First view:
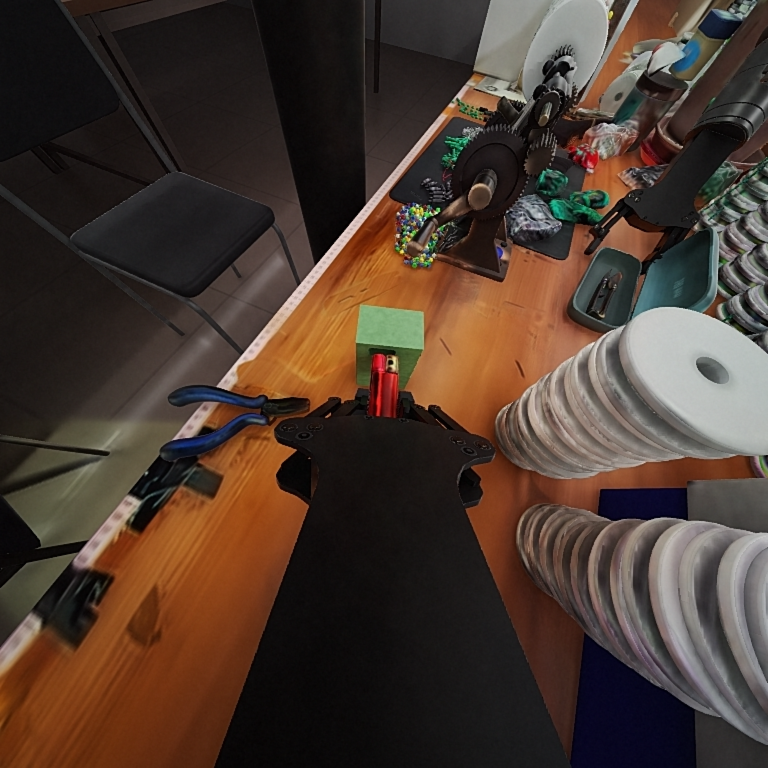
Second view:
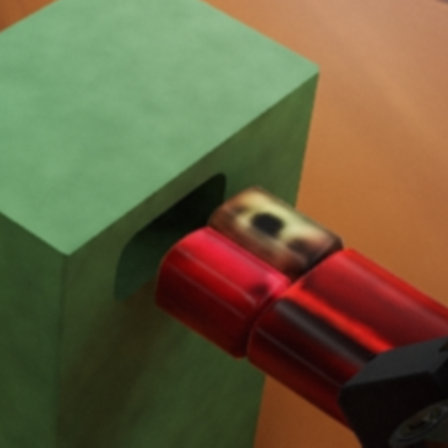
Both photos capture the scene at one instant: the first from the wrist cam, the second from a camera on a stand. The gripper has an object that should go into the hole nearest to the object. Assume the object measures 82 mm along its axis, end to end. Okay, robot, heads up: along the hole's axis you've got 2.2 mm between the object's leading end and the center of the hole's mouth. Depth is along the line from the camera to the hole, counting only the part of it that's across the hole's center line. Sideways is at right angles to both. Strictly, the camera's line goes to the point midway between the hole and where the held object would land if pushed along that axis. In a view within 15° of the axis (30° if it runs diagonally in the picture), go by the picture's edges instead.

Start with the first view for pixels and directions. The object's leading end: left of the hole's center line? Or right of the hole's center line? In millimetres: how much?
Right, 3 mm
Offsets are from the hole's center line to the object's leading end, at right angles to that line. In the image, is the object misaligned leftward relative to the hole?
No
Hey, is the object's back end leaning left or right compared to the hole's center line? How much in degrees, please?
Left, 1°
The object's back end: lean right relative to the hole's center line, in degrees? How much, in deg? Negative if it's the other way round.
-1
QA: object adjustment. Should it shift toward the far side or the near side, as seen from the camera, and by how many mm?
Near side, 2 mm
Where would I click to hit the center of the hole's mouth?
[381, 352]
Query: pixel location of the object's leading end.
[385, 356]
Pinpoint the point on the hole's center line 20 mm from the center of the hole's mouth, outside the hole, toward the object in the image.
[380, 375]
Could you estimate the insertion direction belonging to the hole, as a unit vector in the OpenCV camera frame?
[0.05, -0.91, 0.40]
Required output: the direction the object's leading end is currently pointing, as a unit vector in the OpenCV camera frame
[0.07, -0.91, 0.41]
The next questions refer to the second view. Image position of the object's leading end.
[201, 238]
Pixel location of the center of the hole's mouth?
[171, 234]
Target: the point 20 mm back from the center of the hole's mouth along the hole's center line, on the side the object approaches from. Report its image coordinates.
[294, 312]
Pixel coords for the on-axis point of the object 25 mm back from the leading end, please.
[353, 335]
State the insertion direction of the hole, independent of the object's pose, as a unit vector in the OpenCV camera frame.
[-0.82, -0.43, 0.38]
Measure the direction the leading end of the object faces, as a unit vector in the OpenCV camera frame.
[-0.81, -0.44, 0.39]
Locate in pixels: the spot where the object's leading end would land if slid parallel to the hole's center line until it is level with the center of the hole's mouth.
[188, 229]
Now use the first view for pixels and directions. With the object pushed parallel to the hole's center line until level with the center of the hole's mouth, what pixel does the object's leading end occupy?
[385, 354]
